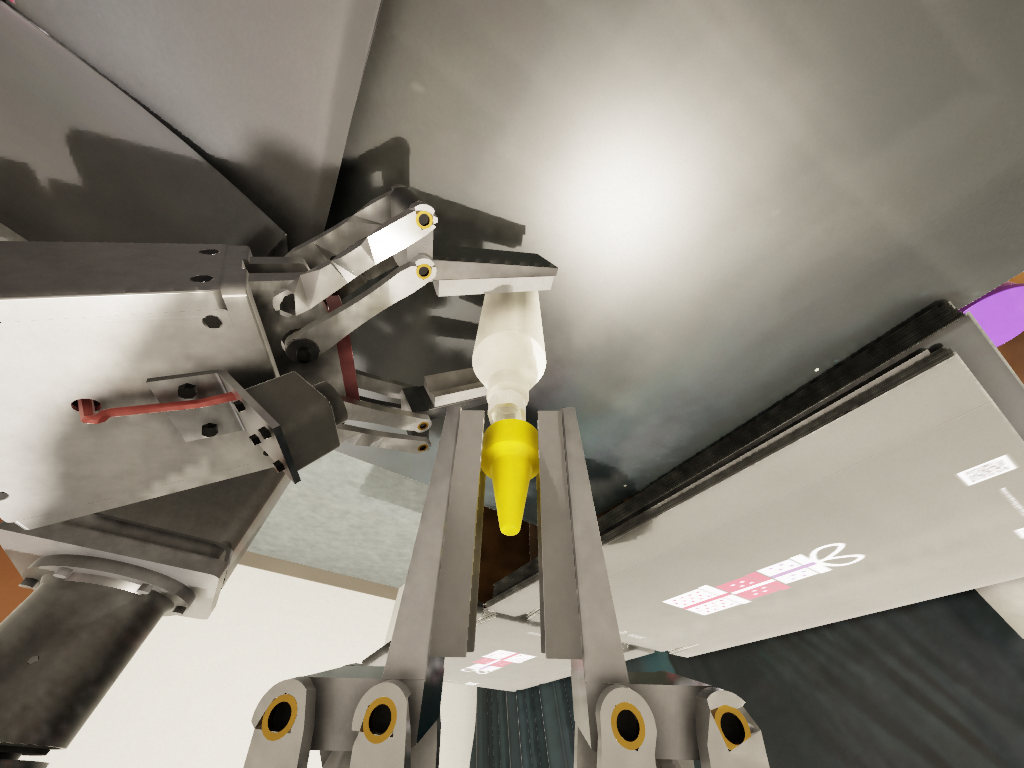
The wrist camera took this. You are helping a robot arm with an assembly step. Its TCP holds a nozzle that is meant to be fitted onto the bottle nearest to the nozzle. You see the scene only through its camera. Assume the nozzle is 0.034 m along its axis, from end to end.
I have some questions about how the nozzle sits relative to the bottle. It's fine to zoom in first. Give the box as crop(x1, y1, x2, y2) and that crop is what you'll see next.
crop(360, 330, 640, 610)
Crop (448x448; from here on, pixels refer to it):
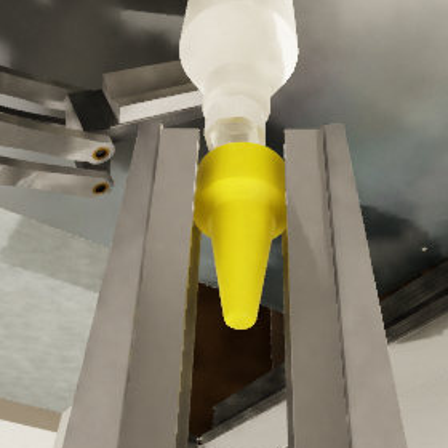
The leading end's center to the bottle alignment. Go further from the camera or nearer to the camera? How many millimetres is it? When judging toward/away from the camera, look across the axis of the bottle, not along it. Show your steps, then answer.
Leading end at [242, 175], bottle at [234, 139]
Gap along the axis ≈ 16.1 mm
Pushed straight on, it lands at [243, 124]
Its miss has a component of 15.1 px nearer to the camera
Scale that way ≈ 2.98 px/mm
Offset = 15.1 / 2.98 = 5.1 mm
Answer: further, 5.1 mm
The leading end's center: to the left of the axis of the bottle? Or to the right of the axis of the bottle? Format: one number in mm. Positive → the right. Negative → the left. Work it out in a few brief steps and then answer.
Leading end at [242, 175], bottle at [234, 139]
Gap along the axis ≈ 16.1 mm
Pushed straight on, it lands at [243, 124]
Its miss has a component of 8.2 px to the right
Scale that way ≈ 4.1 px/mm
Offset = 8.2 / 4.1 = 2.0 mm
Answer: 2.0
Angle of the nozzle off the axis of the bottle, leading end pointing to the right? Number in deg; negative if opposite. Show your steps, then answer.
Leading end at [242, 175]
30 mm back along its center line: [240, 300]
If it were straight, that would be at [239, 307]
The difference has a component of 0.2 px to the right
At about 5.88 px/mm, that's 0.2 / 5.88 = 0.0 mm
Its rear end leans asin(0.0 / 30) = 0° that way
Answer: 0
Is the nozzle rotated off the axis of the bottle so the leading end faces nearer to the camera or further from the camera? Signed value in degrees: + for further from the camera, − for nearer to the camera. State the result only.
4
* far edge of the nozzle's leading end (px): [241, 207]
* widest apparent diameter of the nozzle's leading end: 92 px
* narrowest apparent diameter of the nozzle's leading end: 67 px
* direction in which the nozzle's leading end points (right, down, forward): [0.01, -0.56, 0.83]
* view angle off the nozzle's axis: 44 degrees
